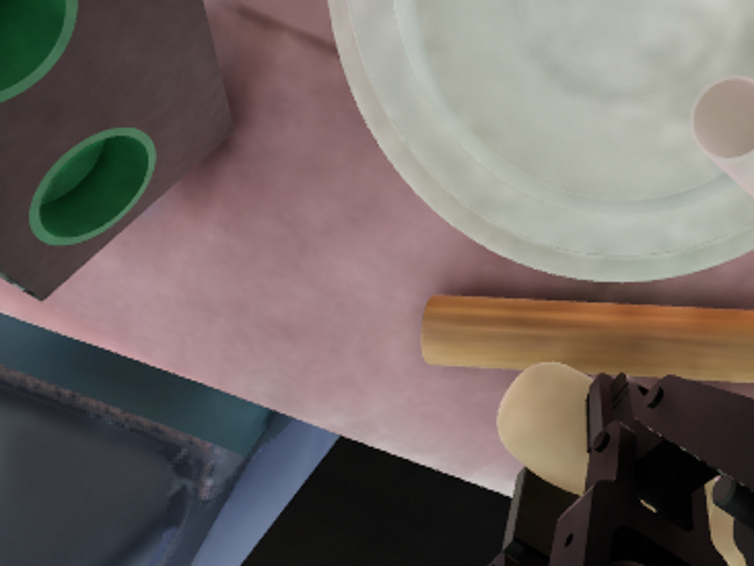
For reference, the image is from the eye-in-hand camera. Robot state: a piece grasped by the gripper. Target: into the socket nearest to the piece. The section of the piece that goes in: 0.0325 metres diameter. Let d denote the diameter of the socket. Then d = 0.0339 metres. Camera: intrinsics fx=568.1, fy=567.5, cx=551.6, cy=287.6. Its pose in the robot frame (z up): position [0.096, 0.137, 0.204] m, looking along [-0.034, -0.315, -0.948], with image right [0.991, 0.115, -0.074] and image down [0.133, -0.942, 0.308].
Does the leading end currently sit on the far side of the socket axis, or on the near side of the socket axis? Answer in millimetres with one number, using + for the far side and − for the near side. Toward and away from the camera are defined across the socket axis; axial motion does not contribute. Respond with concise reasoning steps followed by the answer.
Leading end at (509, 389), socket at (98, 187)
Gap along the axis ≈ 128.6 mm
Pushed straight in, it lands at (126, 145)
Its miss has a component of 7.2 px to the near side
Scale that way ≈ 2.23 px/mm
Offset = 7.2 / 2.23 = 3.2 mm
Answer: -3.2
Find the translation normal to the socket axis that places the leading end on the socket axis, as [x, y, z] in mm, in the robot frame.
[-6.3, -12.0, 4.2]
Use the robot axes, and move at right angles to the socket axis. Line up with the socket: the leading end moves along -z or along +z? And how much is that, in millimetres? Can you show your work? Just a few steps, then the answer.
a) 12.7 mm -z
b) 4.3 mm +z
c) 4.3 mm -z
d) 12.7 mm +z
Move toward the bottom of the picture ≈ 13.8 mm, along [-0.40, -0.76, 0.51]
Move to the far side ≈ 3.2 mm, along [-0.23, -0.45, -0.86]
z: 13.8 × 0.51 + 3.2 × -0.86 = 4.3 mm
Answer: b
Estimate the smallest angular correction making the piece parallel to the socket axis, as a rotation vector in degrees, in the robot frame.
[0, 0, 0]
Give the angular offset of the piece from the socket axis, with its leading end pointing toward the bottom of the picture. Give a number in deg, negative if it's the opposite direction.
0
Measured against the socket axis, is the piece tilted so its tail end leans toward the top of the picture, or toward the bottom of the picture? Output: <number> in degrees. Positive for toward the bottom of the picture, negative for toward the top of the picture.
0
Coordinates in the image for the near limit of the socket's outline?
(61, 167)
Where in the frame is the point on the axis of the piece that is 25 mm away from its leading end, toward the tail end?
(576, 433)
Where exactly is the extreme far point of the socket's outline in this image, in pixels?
(128, 203)
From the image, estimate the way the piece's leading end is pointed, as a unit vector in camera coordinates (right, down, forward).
[-0.82, -0.56, -0.11]
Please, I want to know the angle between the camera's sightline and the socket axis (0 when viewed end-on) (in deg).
60
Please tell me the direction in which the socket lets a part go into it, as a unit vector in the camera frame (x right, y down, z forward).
[-0.82, -0.55, -0.12]
